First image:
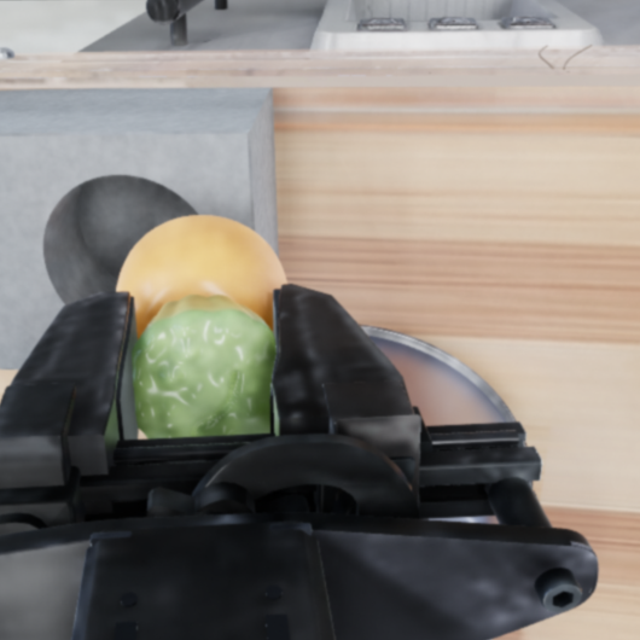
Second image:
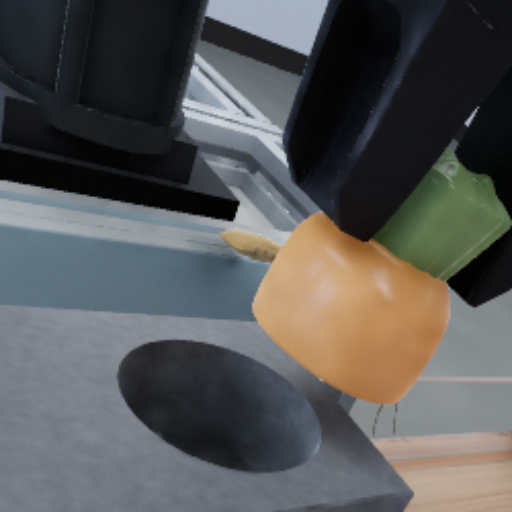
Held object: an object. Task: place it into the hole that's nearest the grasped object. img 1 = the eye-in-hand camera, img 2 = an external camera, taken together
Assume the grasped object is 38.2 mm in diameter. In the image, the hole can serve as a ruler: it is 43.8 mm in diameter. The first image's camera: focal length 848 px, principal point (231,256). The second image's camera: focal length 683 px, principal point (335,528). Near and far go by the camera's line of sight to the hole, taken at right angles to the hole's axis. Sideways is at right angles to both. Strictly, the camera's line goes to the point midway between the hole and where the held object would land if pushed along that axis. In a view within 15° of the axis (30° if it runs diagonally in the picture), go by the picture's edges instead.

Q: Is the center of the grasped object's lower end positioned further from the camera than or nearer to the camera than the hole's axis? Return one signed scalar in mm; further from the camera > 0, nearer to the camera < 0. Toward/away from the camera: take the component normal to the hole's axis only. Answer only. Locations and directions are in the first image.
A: -9.4

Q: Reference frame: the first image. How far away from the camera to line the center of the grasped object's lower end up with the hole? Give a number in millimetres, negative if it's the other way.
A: 9.4

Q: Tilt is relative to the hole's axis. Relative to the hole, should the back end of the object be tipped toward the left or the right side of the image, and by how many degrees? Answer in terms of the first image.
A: Toward the left side, 9 degrees

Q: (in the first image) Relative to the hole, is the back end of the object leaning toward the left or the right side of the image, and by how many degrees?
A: Toward the right side, 9 degrees

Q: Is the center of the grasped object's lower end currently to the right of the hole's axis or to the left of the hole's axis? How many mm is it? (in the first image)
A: 18.5 mm right

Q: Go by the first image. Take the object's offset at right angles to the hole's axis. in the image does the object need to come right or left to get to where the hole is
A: left

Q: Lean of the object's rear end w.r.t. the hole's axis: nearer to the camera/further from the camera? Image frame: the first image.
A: Nearer

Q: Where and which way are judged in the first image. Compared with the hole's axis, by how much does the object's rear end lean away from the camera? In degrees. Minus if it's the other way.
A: -6

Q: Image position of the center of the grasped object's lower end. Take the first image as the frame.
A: (202,291)

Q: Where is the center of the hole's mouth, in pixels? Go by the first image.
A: (128,261)

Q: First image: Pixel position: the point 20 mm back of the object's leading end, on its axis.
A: (202,334)

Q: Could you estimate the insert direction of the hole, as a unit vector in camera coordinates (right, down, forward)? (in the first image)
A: [0.15, -0.40, 0.90]

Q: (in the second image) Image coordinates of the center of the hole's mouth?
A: (224,401)

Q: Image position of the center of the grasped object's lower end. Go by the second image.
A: (327,352)

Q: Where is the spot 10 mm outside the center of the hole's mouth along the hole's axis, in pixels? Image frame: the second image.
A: (238,361)

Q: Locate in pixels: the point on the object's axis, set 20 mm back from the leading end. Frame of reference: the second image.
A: (379,269)

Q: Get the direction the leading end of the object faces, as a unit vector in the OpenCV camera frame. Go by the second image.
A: [-0.53, 0.70, 0.48]

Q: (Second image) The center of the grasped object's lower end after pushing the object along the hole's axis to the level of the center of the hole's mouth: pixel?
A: (304,402)

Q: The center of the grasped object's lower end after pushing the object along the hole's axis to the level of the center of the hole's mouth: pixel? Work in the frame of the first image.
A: (212,266)

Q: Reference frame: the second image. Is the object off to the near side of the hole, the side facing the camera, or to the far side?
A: far

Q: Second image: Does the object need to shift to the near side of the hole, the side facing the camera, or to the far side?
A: near
